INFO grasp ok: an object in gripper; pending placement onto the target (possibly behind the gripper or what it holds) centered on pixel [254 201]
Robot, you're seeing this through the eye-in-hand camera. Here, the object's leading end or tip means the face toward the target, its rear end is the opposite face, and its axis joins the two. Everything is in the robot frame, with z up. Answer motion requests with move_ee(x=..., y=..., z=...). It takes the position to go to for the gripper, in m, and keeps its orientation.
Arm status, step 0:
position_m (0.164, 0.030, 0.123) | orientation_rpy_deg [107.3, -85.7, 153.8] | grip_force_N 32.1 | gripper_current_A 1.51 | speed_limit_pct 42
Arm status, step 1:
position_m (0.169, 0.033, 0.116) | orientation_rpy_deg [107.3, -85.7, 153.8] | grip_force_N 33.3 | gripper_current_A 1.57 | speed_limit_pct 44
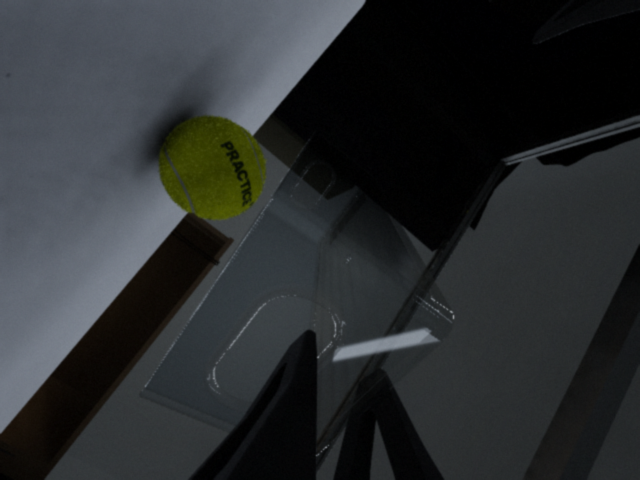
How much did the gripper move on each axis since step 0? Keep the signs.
(0.005, 0.003, -0.007)

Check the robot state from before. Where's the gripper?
(0.169, 0.033, 0.116)

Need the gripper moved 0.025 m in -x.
move_ee(x=0.144, y=0.033, z=0.116)
